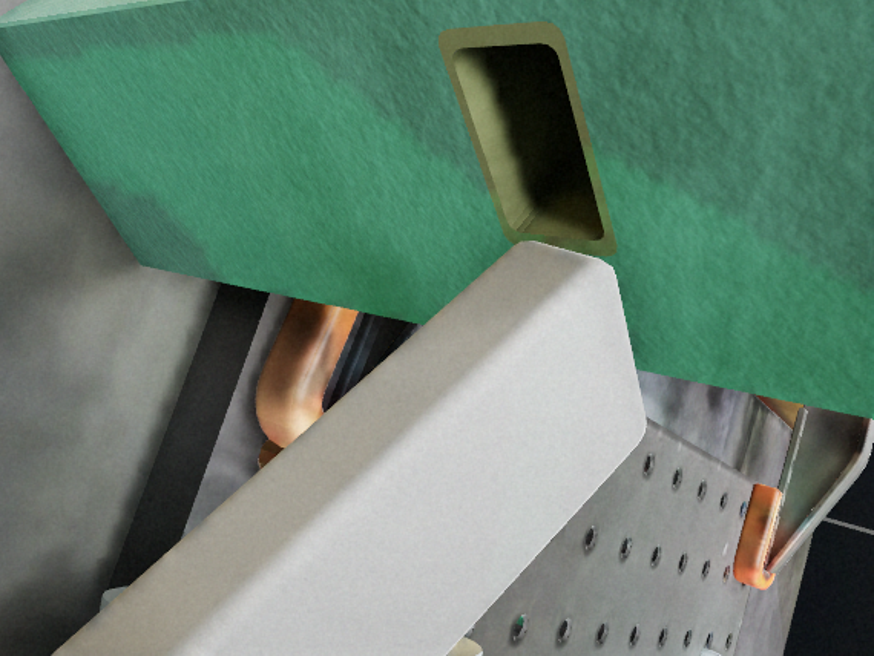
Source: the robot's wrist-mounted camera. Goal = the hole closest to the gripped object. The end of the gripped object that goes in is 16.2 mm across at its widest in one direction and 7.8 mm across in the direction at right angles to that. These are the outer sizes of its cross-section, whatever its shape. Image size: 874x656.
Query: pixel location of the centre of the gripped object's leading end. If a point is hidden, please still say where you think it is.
(596, 324)
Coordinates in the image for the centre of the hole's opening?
(530, 148)
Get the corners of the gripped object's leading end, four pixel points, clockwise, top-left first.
(526, 227), (616, 251), (662, 418), (579, 383)
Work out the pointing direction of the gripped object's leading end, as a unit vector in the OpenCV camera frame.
[0.72, -0.59, 0.37]
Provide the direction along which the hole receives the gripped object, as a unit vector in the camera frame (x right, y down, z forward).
[0.57, -0.65, 0.51]
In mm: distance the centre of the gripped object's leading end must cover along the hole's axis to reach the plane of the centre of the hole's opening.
9.4 mm
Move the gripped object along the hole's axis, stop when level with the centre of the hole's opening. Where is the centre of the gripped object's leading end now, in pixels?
(649, 243)
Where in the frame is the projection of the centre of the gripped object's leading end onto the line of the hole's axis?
(468, 221)
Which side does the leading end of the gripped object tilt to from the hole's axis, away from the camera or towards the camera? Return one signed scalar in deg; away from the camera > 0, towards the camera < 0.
-8
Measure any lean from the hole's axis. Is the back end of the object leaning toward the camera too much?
No
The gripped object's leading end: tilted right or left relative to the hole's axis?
Right
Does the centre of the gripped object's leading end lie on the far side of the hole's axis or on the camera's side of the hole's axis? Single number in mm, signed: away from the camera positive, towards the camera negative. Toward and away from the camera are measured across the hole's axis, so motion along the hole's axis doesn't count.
1.1
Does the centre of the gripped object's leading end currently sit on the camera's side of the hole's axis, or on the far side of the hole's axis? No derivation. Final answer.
Far side
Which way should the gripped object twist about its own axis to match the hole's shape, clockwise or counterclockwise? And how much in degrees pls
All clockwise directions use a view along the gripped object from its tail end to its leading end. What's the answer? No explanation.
Clockwise, 2°
